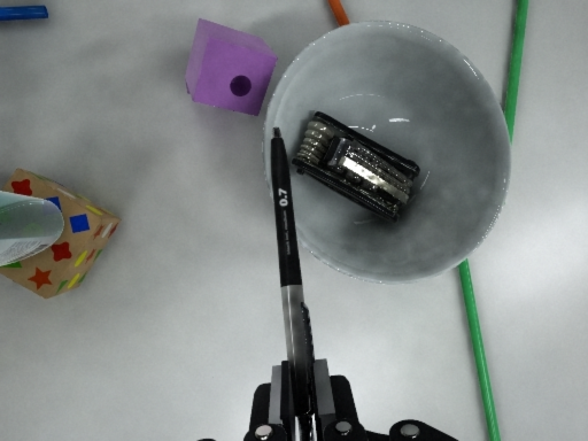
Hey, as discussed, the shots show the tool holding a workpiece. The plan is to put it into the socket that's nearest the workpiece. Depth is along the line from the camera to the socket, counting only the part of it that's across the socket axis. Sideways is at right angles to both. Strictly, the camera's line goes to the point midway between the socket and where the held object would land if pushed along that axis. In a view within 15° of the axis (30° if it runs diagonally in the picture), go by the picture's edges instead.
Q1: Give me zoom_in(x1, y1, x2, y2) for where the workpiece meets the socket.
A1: zoom_in(170, 70, 330, 230)
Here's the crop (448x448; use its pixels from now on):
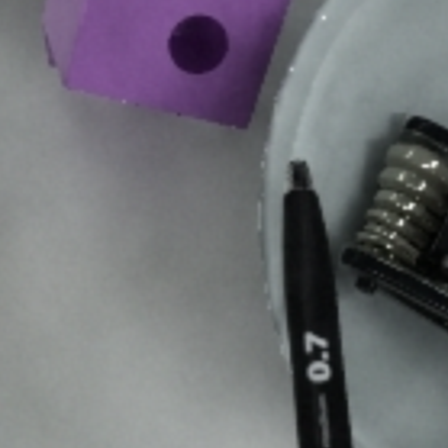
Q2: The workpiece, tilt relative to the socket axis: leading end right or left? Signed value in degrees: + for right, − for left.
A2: 21
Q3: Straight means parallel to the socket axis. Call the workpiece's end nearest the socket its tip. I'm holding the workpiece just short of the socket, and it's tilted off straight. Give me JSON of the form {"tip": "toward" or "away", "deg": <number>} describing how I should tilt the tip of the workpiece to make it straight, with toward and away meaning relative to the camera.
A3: {"tip": "away", "deg": 25}
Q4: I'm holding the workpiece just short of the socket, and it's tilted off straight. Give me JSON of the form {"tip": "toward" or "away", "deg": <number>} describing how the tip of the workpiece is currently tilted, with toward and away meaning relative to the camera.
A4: {"tip": "toward", "deg": 25}
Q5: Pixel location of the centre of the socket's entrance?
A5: (198, 44)
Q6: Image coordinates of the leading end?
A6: (297, 163)
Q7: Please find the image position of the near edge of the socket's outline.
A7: (183, 19)
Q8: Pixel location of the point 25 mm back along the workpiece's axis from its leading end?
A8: (310, 294)
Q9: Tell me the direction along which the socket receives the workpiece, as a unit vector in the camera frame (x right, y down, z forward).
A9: [-0.30, -0.61, 0.74]
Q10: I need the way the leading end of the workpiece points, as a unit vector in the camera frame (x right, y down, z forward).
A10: [-0.10, -0.93, 0.34]
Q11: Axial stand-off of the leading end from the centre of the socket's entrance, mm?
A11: 56.9 mm
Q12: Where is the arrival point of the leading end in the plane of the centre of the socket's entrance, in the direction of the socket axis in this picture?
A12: (222, 39)
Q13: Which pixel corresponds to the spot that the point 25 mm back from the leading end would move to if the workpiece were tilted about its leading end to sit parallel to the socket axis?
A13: (339, 234)
